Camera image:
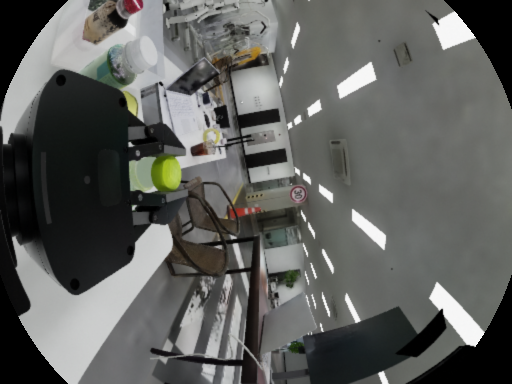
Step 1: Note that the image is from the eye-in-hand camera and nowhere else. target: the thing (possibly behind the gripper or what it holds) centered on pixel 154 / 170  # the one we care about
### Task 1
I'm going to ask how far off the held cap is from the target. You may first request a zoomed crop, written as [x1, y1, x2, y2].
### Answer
[110, 140, 210, 240]
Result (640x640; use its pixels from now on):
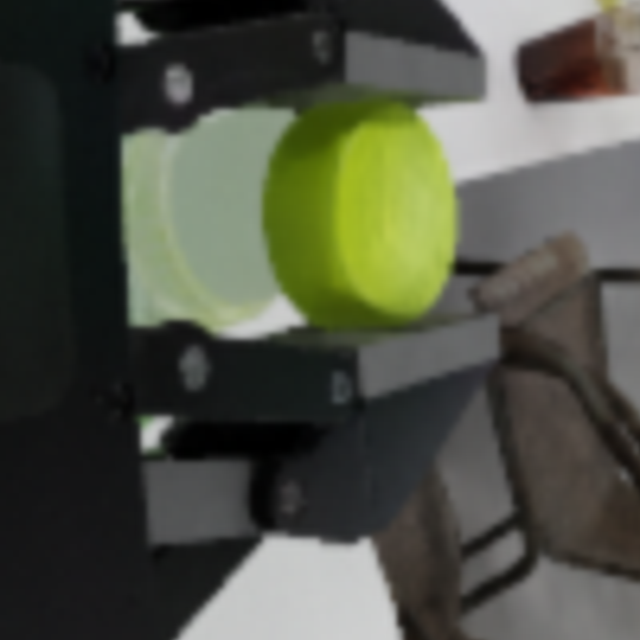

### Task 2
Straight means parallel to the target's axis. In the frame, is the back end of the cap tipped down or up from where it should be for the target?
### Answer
down

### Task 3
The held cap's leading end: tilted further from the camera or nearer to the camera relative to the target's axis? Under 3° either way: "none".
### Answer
further

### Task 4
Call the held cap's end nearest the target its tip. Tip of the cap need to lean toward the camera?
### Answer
Yes

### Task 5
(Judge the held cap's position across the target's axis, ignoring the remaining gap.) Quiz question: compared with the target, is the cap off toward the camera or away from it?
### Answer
Away from it

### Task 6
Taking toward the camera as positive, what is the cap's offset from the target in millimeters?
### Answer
-4.6 mm
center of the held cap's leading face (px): [334, 217]
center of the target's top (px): [284, 195]
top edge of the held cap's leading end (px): [321, 103]
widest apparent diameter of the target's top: 196 px
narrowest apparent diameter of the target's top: 103 px
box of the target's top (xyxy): [227, 100, 336, 292]
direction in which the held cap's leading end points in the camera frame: [-0.99, 0.02, 0.16]
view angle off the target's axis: 57°
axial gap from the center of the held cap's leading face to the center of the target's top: 4.3 mm
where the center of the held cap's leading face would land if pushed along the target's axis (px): [309, 223]
